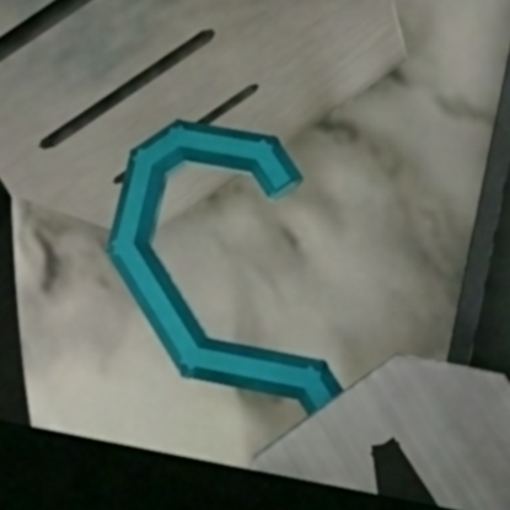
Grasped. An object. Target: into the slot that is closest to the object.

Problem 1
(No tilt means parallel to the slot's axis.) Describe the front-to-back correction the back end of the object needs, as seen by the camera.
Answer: Leaning away from the camera

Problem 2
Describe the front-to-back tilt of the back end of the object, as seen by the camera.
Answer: Leaning toward the camera

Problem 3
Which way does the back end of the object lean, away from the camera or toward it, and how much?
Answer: Toward the camera, 3 degrees.

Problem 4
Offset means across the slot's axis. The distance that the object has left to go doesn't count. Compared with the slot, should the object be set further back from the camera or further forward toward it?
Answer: Further forward
